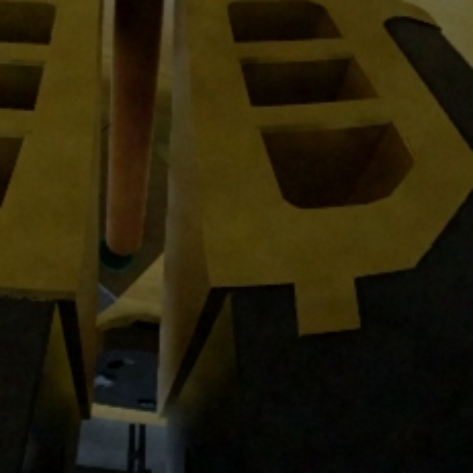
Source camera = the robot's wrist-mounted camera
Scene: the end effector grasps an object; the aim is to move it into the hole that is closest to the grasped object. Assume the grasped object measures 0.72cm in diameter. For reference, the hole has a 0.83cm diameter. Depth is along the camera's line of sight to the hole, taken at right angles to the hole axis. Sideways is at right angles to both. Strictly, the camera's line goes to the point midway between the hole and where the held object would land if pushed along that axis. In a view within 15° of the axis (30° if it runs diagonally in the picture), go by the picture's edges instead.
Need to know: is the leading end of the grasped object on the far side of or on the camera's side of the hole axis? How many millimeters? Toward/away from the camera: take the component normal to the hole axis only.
camera's side, 0.2 mm
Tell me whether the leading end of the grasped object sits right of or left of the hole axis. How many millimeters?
left, 0.1 mm
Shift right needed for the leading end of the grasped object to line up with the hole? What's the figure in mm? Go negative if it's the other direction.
0.1
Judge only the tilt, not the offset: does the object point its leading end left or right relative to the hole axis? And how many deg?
right, 17 degrees
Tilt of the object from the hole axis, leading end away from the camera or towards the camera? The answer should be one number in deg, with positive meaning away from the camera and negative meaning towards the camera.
19
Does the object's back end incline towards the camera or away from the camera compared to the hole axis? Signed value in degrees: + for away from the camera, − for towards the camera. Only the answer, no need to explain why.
-19
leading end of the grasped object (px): (123, 244)
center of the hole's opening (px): (114, 253)
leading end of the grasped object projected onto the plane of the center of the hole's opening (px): (113, 253)
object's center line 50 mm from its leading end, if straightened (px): (256, 108)
